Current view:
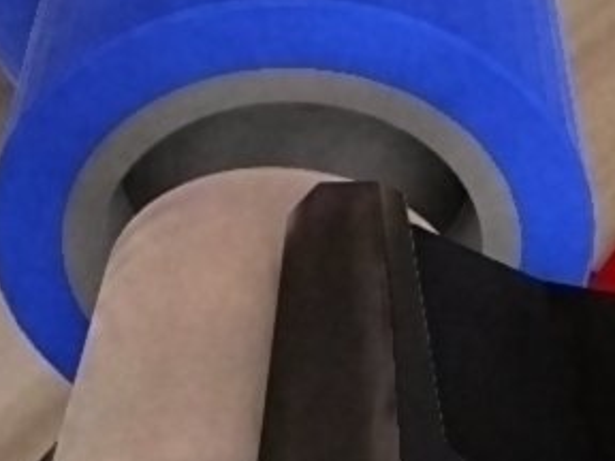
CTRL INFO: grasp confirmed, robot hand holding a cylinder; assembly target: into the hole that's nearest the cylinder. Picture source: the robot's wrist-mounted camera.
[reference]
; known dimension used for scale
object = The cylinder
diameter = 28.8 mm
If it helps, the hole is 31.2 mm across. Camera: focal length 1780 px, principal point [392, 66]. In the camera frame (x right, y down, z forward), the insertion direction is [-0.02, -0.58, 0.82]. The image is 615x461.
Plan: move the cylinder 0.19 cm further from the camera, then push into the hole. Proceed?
No. Tilt the cylinder's back end 5 deg to the right and 4 deg nearer to the camera, pivoting on its leading end. Then make that move, and guide it straight in.
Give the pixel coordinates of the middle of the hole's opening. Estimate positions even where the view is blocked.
[292, 254]
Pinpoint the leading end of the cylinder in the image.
[290, 299]
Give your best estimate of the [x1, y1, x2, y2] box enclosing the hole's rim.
[101, 101, 482, 390]
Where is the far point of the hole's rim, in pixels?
[287, 389]
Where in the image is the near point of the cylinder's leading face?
[294, 162]
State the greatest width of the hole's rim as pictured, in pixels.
381
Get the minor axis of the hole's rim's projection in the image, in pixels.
287
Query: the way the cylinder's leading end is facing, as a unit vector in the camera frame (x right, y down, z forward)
[0.07, -0.63, 0.78]
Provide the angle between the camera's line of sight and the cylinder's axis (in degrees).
47
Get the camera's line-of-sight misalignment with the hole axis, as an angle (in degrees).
41
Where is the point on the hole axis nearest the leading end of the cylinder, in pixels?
[290, 317]
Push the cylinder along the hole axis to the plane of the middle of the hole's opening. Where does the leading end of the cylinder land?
[292, 237]
